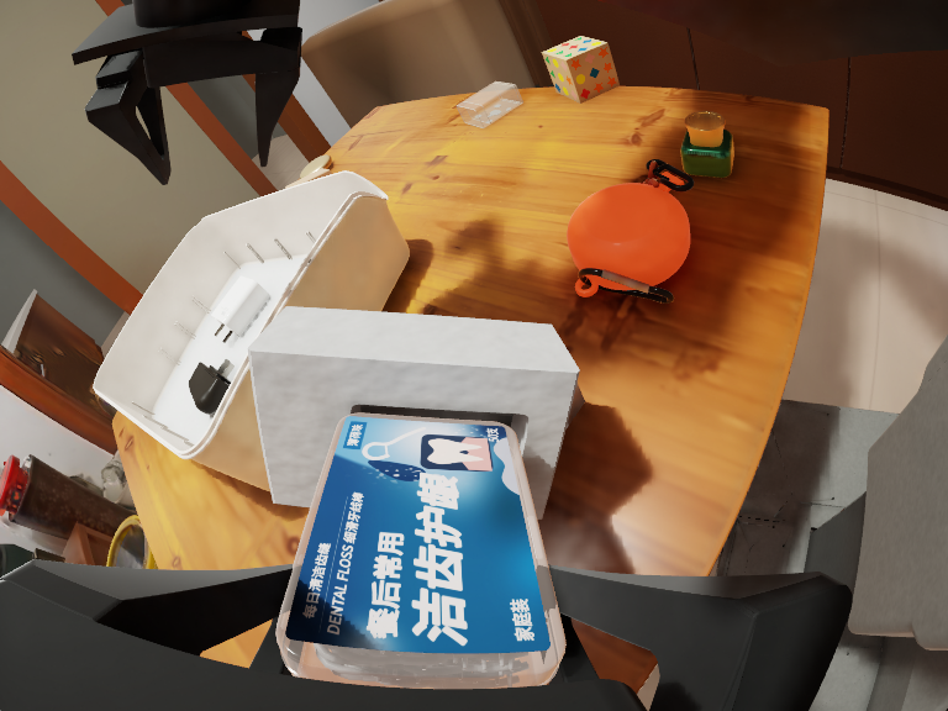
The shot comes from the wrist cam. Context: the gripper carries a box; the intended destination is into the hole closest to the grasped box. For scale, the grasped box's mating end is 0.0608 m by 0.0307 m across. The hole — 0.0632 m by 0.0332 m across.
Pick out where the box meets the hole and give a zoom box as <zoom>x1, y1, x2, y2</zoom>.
<zoom>170, 211, 670, 711</zoom>
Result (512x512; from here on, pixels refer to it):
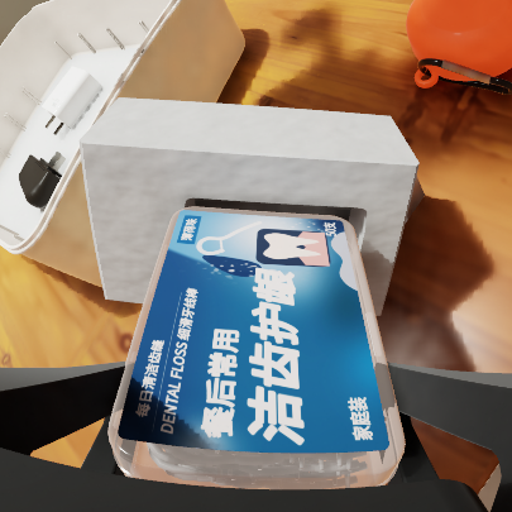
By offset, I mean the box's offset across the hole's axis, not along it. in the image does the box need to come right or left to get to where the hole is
right
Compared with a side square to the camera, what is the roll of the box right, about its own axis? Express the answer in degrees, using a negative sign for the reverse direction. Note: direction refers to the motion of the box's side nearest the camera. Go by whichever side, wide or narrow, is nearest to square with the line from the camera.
1
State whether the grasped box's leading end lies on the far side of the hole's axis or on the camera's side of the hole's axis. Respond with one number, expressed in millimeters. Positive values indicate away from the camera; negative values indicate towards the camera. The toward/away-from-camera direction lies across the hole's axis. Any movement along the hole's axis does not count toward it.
-0.6
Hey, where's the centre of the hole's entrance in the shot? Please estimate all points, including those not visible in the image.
[272, 243]
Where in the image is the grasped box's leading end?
[260, 244]
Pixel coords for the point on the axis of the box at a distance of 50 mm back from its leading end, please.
[257, 358]
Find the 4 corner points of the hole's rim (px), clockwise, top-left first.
[181, 196], [369, 208], [354, 282], [185, 273]
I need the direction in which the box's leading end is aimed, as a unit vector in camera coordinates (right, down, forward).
[-0.07, -0.43, 0.90]
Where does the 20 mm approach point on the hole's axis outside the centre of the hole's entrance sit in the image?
[272, 281]
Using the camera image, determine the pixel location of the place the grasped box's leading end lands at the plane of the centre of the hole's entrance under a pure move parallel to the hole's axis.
[260, 241]
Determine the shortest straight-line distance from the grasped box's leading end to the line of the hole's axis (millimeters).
4.3 mm
